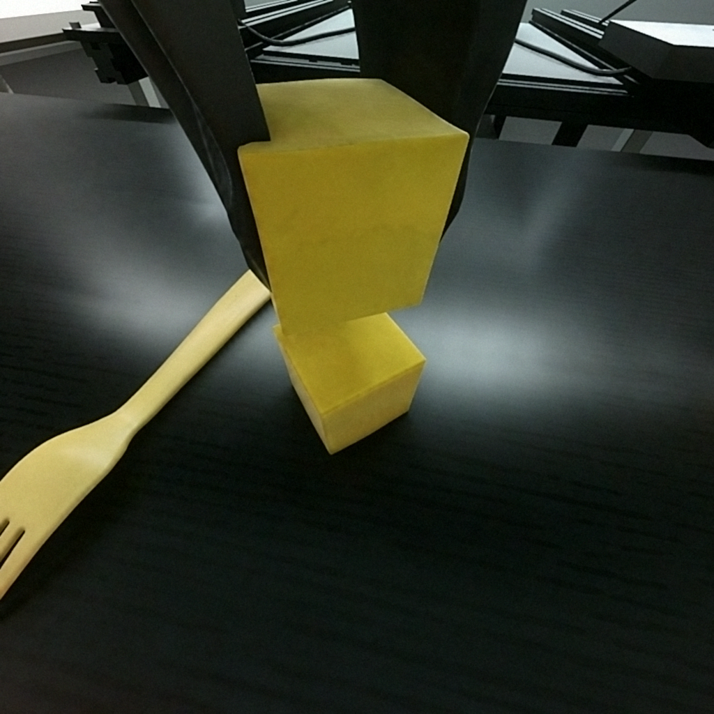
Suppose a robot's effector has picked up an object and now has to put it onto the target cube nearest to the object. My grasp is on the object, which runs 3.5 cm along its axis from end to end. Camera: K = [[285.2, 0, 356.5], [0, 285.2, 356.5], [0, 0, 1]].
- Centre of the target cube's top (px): (346, 341)
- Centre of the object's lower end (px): (333, 277)
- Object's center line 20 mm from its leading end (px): (330, 197)
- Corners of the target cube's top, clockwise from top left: (270, 324), (366, 288), (429, 359), (319, 414)
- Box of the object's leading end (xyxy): [256, 234, 421, 339]
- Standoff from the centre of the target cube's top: 17 mm
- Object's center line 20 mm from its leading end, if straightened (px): (328, 197)
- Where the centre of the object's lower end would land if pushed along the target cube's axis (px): (335, 321)
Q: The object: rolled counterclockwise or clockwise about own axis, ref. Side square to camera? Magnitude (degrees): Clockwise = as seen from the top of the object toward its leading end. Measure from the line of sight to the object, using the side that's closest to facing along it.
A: 16.3 deg counterclockwise
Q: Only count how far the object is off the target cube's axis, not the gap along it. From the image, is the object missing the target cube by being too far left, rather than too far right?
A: Yes
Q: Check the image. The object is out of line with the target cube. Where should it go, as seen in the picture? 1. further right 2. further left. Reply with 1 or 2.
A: 1
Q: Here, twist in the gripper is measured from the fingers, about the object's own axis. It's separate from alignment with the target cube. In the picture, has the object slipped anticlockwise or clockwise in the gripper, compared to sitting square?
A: clockwise
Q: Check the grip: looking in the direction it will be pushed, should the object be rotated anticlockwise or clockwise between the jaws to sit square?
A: It should be rotated anticlockwise between the jaws.
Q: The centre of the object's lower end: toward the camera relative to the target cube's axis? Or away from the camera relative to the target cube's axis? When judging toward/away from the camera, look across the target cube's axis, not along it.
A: Away
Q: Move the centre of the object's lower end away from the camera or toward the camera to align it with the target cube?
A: Toward
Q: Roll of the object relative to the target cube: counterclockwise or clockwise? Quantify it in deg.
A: 9.6 deg clockwise
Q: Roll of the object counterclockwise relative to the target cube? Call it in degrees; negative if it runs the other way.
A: -9.6
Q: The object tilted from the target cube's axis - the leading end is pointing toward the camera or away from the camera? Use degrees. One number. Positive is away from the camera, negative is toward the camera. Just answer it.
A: -0.7
